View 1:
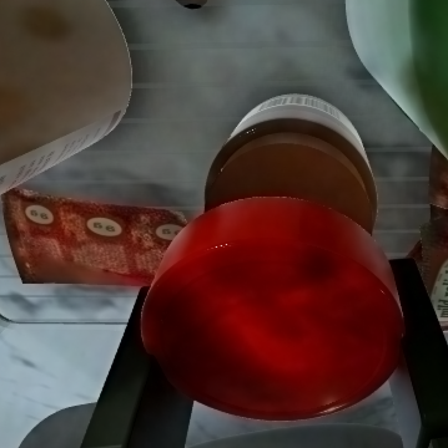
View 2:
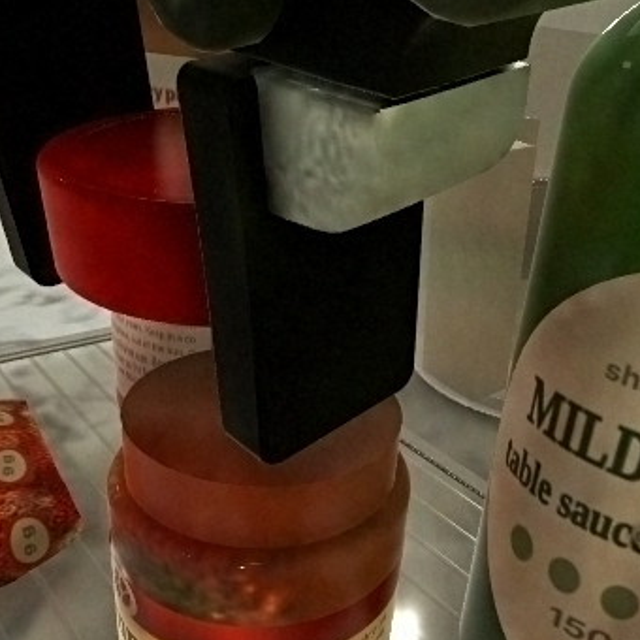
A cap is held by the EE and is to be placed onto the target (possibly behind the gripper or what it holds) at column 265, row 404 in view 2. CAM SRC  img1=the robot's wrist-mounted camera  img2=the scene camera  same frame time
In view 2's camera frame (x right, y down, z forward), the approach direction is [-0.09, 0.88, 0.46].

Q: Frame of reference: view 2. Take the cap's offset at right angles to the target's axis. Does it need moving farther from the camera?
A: Yes.

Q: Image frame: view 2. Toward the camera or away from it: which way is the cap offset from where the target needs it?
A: Toward

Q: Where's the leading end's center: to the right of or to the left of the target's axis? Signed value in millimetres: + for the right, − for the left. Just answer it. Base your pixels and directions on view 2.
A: -3.3

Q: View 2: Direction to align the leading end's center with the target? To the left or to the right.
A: Right

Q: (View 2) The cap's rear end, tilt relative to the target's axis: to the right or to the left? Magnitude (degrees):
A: Left, 4.0°

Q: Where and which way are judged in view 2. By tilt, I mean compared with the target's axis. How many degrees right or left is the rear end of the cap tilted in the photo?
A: 4.0° left.

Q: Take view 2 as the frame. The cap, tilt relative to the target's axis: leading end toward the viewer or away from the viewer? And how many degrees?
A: Away, 4.0°

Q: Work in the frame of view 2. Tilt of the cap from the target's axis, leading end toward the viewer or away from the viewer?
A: Away
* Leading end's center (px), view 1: (278, 302)
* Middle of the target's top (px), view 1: (288, 231)
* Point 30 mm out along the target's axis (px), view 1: (277, 306)
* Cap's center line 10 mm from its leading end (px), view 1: (275, 340)
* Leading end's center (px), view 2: (244, 245)
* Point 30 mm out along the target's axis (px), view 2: (271, 196)
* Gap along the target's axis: 24.0 mm
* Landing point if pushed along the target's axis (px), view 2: (242, 409)
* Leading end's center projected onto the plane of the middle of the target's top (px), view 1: (287, 245)

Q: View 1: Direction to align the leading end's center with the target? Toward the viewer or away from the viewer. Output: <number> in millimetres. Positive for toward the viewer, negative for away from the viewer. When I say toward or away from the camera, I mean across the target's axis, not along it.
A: 3.7
